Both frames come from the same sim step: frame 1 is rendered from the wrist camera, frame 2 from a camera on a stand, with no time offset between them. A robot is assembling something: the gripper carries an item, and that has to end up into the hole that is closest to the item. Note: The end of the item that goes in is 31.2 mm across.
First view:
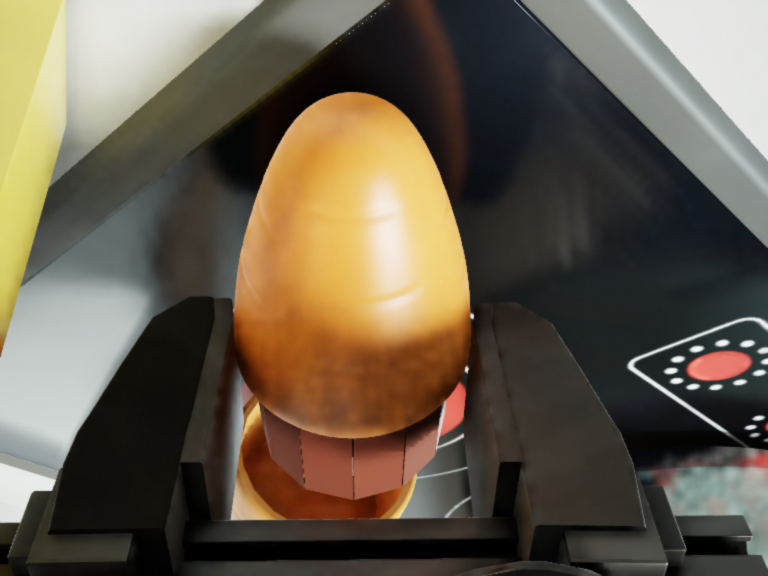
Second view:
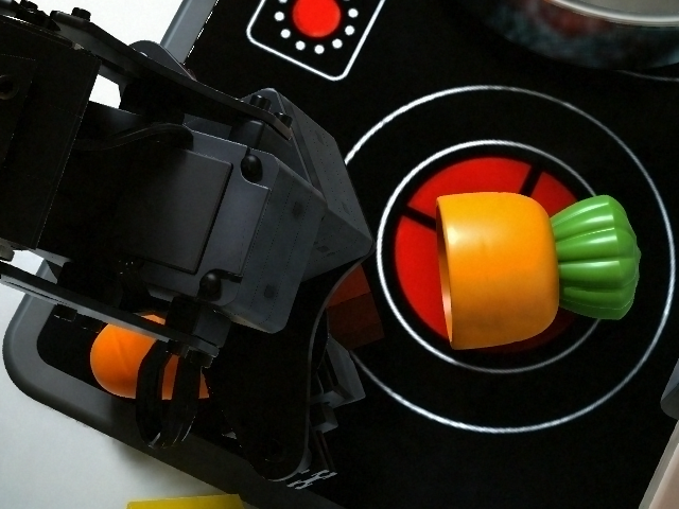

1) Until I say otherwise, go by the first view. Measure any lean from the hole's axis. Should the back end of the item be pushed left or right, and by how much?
Right, 13°

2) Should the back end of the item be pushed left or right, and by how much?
Right, 13°

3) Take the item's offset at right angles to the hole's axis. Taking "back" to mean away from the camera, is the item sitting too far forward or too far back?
too far forward

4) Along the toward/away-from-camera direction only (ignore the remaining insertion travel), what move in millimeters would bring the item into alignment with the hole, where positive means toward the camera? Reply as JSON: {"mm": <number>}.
{"mm": -4}

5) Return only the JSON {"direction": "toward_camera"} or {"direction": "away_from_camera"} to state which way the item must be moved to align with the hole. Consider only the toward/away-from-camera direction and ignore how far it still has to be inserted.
{"direction": "away_from_camera"}

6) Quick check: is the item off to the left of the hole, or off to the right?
It's off to the right.

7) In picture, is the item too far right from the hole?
Yes

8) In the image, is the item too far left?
No
